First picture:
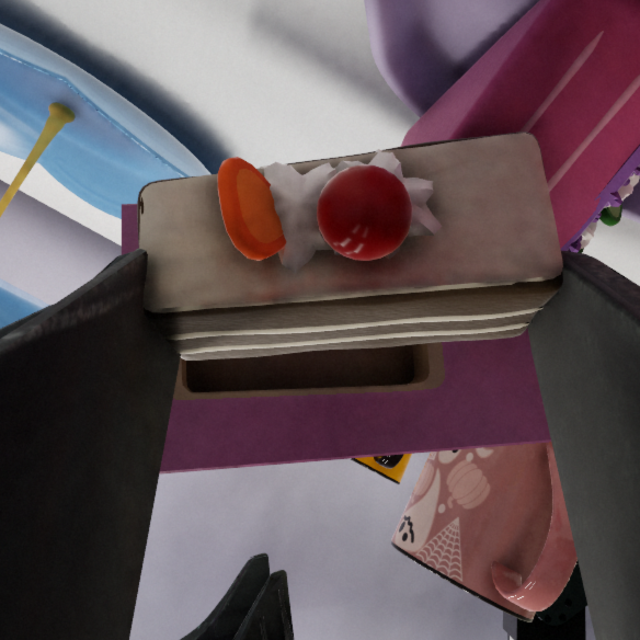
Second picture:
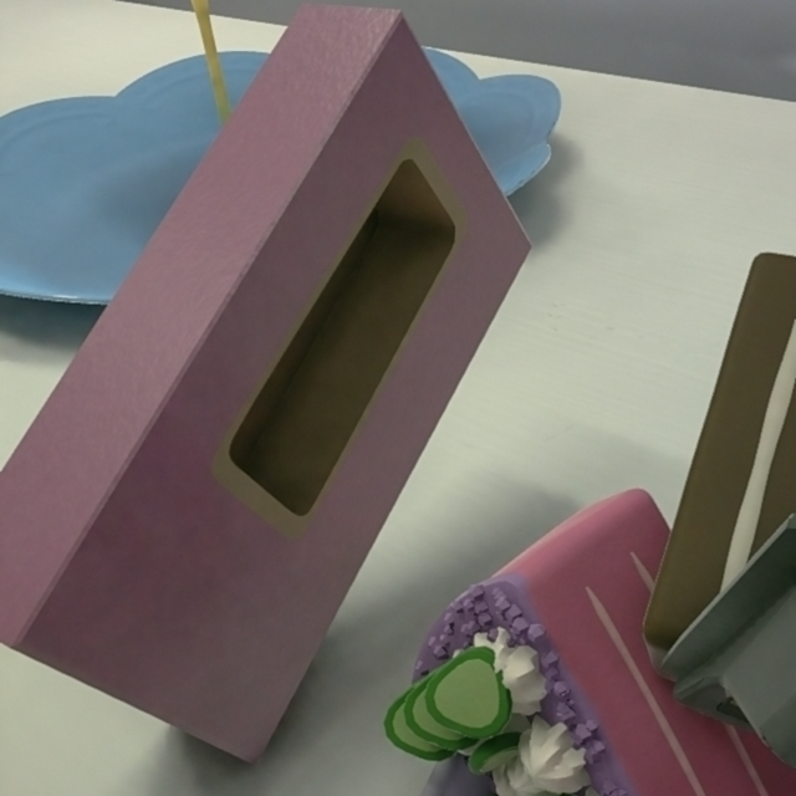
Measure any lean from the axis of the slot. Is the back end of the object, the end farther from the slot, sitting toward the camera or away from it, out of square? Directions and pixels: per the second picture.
Away from it

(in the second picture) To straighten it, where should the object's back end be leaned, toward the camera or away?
It should be leaned toward the camera.

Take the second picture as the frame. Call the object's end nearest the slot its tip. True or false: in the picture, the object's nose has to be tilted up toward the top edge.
True

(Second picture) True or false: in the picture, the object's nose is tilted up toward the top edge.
False

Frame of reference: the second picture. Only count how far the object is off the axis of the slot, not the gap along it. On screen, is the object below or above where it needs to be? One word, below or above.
below

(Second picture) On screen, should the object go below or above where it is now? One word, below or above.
above

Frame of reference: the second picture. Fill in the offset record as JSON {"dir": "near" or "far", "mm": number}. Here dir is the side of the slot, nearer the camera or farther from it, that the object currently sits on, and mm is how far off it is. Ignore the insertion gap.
{"dir": "far", "mm": 2.9}

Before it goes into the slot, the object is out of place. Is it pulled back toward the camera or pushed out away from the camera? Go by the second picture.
Pushed out
